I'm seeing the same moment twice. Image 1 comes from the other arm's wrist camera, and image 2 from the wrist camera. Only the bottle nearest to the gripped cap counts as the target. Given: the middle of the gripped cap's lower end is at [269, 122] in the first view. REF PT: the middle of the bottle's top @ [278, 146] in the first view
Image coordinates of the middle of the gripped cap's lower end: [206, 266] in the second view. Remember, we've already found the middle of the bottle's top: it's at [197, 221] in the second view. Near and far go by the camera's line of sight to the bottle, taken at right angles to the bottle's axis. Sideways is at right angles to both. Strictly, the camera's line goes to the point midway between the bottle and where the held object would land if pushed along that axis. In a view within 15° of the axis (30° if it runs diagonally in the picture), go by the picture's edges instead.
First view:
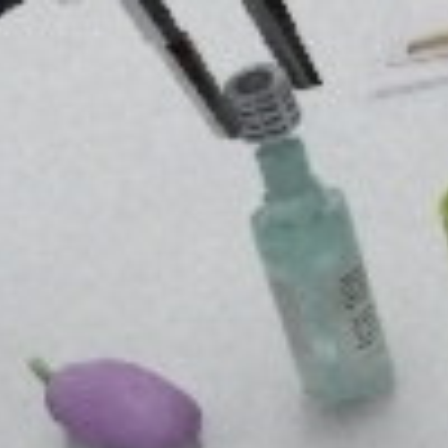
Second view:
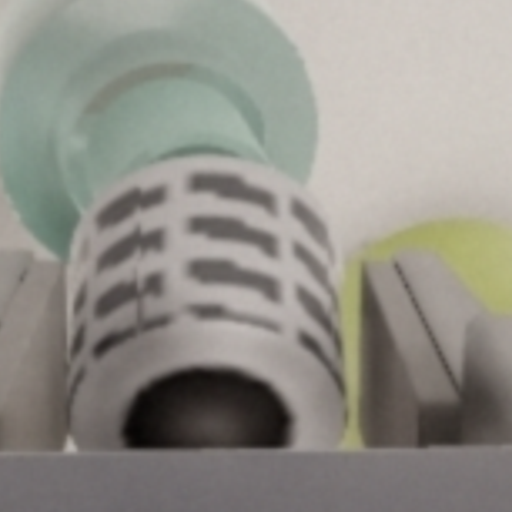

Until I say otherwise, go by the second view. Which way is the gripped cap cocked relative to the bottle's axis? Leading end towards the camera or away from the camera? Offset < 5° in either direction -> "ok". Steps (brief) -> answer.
Leading end at [206, 266]
20 mm back along its center line: [208, 403]
If it were straight, that would be at [241, 348]
The difference has a component of 42.7 px away from the camera
At about 9.77 px/mm, that's 42.7 / 9.77 = 4.4 mm
Its back end leans asin(4.4 / 20) = 13° that way, so its leading end points towards the camera
Answer: towards
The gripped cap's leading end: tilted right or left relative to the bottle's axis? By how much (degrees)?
right, 14°
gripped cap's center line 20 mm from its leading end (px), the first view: [256, 87]
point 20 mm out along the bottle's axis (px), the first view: [265, 104]
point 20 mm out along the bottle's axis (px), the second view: [228, 293]
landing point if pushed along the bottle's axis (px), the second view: [189, 224]
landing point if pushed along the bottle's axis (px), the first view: [276, 147]
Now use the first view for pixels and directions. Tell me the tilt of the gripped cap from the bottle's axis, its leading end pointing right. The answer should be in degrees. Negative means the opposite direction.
3
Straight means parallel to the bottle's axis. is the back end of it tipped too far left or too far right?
left
